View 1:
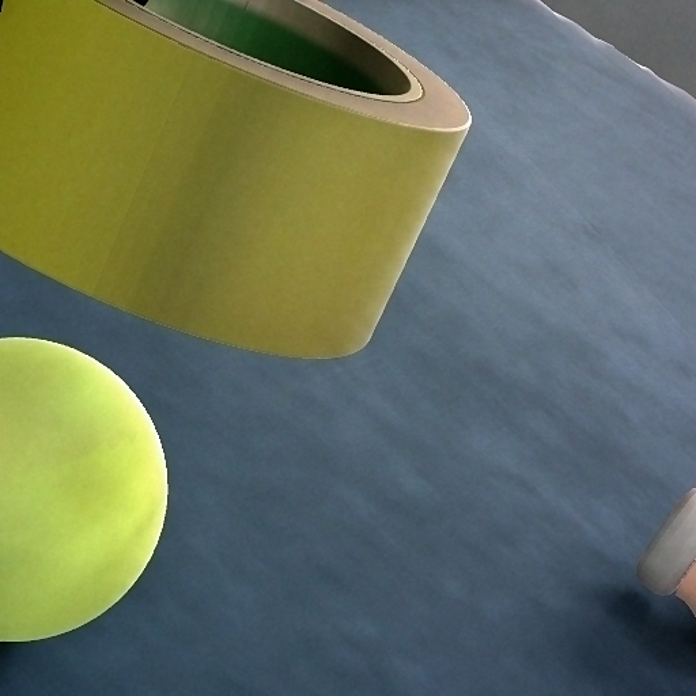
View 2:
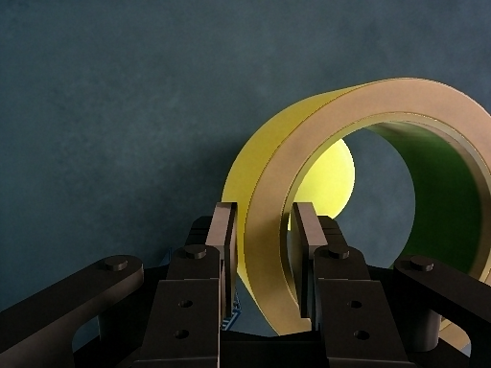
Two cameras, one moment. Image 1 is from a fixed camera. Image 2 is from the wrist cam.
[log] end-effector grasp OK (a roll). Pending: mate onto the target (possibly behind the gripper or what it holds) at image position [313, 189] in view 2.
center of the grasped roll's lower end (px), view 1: (138, 229)
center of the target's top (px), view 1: (72, 370)
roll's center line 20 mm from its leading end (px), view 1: (176, 141)
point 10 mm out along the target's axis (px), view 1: (91, 332)
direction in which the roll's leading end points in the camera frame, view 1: [-0.40, 0.87, 0.30]
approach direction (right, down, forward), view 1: [-0.43, 0.80, 0.42]
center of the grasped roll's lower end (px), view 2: (337, 208)
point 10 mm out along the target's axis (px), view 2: (319, 194)
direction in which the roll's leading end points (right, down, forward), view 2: [-0.20, -0.11, 0.97]
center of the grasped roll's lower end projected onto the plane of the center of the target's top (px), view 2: (313, 188)
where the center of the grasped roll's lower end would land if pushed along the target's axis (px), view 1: (71, 368)
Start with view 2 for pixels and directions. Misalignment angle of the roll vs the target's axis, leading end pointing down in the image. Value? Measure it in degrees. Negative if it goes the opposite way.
8
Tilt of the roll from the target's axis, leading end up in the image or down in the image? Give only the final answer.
down
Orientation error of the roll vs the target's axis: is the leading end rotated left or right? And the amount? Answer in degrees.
3° left
